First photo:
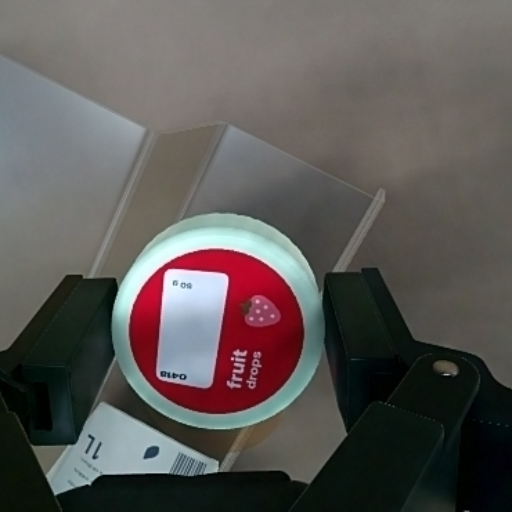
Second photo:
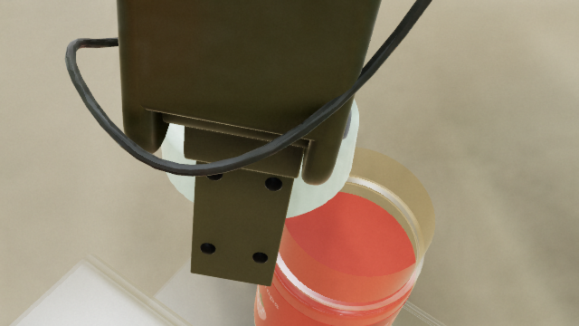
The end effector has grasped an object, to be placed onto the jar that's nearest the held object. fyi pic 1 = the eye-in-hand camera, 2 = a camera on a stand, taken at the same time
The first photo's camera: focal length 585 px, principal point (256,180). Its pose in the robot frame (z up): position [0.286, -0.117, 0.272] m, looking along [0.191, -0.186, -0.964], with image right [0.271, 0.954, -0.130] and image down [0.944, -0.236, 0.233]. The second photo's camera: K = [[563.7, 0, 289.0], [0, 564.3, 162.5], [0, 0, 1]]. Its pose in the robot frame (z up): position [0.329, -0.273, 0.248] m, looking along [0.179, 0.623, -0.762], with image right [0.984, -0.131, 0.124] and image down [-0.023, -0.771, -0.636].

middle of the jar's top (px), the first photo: (212,388)
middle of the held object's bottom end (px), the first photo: (221,307)
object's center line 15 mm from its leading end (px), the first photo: (218,329)
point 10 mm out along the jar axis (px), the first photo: (205,407)
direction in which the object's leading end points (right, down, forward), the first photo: [0.00, -0.16, 0.99]
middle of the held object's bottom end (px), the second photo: (258,151)
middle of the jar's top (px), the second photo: (358,205)
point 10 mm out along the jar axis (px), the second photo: (365,185)
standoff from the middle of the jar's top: 9.5 mm
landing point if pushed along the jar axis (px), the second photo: (255,171)
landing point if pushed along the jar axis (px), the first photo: (227,293)
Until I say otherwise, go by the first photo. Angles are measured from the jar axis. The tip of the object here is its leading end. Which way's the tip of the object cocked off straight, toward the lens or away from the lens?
Away
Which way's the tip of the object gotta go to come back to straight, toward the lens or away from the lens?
Toward
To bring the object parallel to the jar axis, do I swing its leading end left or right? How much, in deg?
right, 5°
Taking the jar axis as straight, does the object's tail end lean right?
yes
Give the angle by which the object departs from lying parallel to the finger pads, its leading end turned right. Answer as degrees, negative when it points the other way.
0
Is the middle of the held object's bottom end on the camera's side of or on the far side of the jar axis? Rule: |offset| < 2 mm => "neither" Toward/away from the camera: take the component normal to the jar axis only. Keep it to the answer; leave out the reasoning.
camera's side
